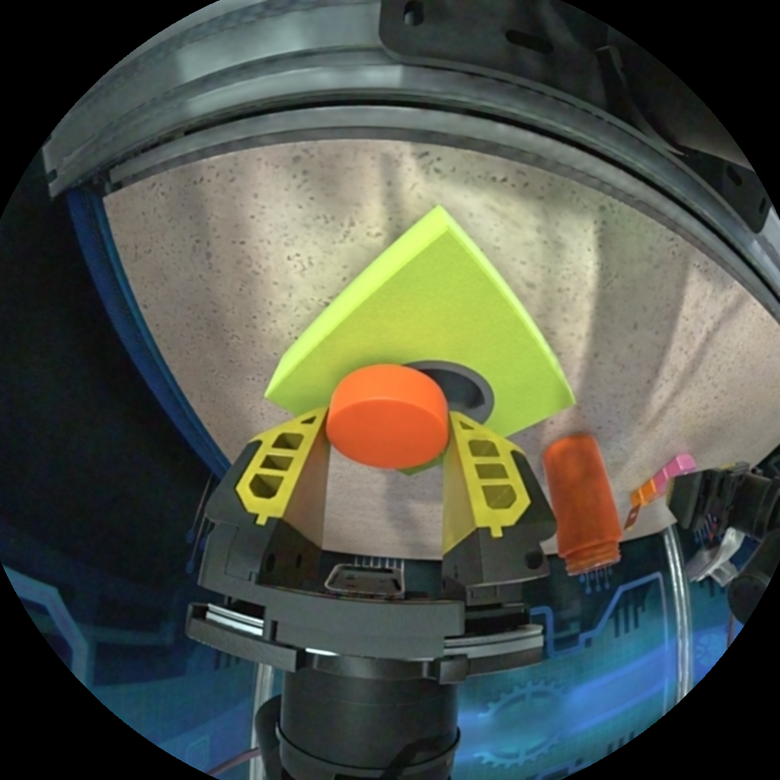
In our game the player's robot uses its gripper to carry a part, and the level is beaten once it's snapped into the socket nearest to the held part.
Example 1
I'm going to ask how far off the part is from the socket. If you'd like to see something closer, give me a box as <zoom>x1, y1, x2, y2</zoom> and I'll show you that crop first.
<zoom>220, 170, 580, 530</zoom>
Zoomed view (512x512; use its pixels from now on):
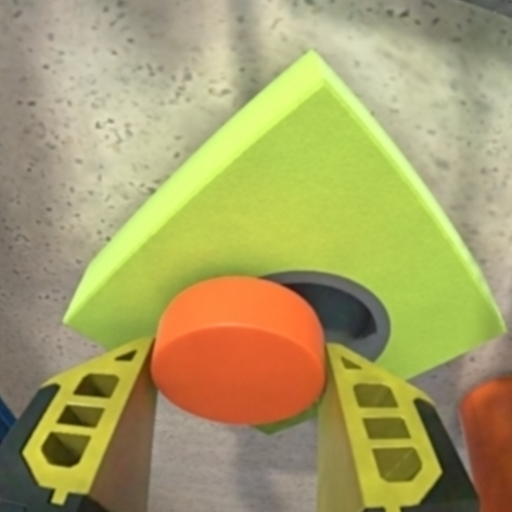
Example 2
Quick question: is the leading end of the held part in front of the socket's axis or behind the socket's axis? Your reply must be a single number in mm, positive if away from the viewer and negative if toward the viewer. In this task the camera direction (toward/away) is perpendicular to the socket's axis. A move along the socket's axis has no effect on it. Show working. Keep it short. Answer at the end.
Leading end at (241, 336), socket at (299, 339)
Gap along the axis ≈ 4.8 mm
Pushed straight in, it lands at (242, 324)
Its miss has a component of 12.8 px toward the viewer
Scale that way ≈ 1.96 px/mm
Offset = 12.8 / 1.96 = 6.5 mm
=> -6.5
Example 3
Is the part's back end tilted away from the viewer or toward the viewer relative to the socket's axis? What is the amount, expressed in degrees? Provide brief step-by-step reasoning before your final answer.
If it were straight, the part would be seen about 51° from end-on
It's seen about 49° from end-on
Its back end leans 51 - 49 = 2° toward the viewer, so its leading end points away from the viewer
=> 2° toward
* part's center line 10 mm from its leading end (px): (239, 361)
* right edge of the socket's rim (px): (375, 341)
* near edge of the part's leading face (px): (238, 276)
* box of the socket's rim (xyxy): [221, 282, 377, 381]
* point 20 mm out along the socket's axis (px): (300, 390)
